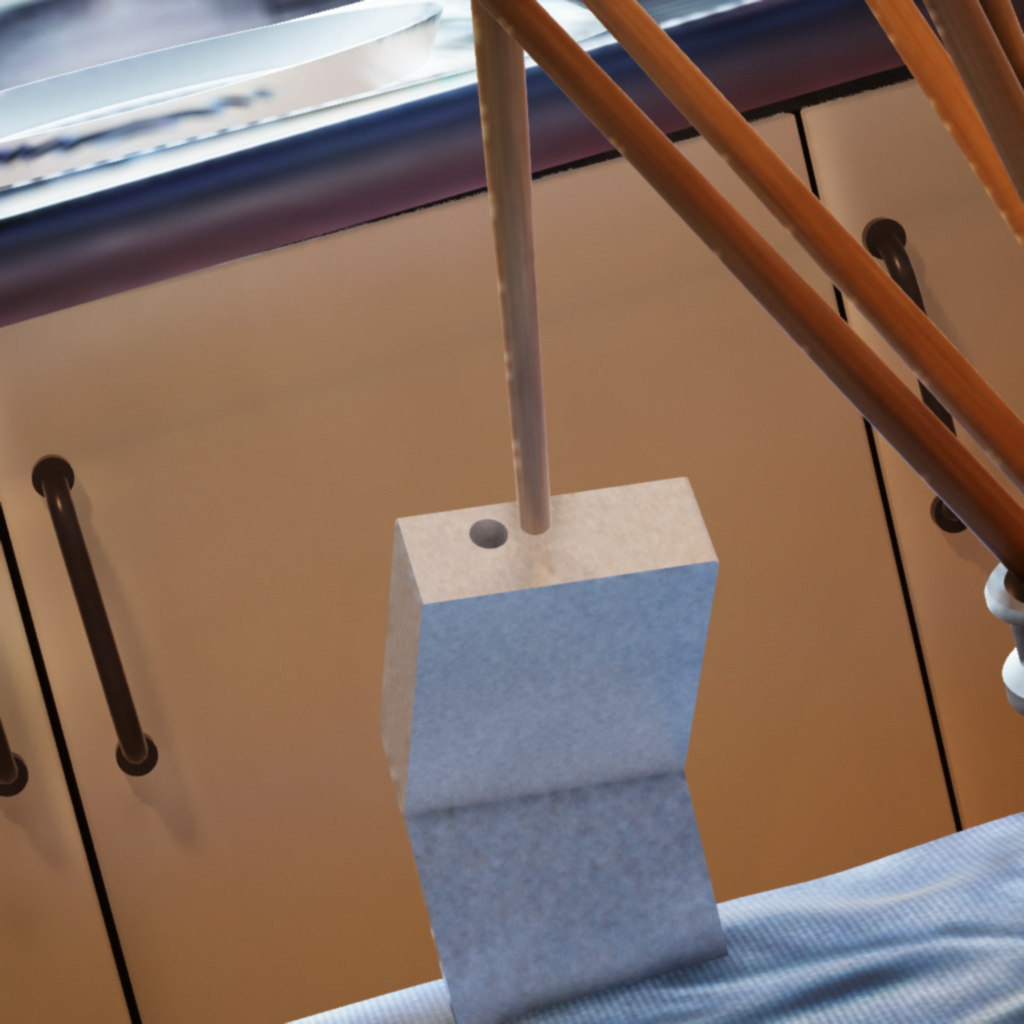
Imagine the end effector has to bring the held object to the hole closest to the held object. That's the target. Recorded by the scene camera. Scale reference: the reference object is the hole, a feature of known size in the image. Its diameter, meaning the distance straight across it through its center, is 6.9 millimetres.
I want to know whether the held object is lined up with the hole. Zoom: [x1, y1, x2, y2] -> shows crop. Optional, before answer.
[420, 400, 640, 620]
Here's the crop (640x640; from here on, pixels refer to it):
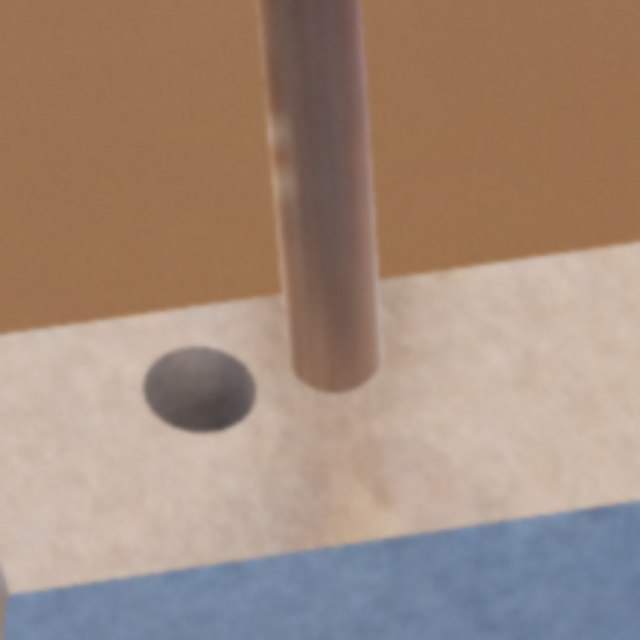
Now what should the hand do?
Swing the held object's rear end 8° right and 4° toward the camera, pivoting on its leading end. Move the held object 8 mm left and 1 mm away from the camera. Then push it straight in.
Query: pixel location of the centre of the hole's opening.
[199, 389]
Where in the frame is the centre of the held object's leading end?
[336, 372]
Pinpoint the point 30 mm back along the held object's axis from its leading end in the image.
[309, 7]
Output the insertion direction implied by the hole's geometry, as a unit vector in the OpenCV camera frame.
[-0.07, 0.65, 0.75]
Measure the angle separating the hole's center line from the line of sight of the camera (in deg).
41°
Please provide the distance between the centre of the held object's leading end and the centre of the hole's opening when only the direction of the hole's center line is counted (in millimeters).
4 mm
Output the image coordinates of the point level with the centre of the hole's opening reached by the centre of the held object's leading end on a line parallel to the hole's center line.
[331, 419]
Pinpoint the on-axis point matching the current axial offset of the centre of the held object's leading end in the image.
[204, 342]
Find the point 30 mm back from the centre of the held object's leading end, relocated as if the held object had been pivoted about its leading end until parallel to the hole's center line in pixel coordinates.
[375, 39]
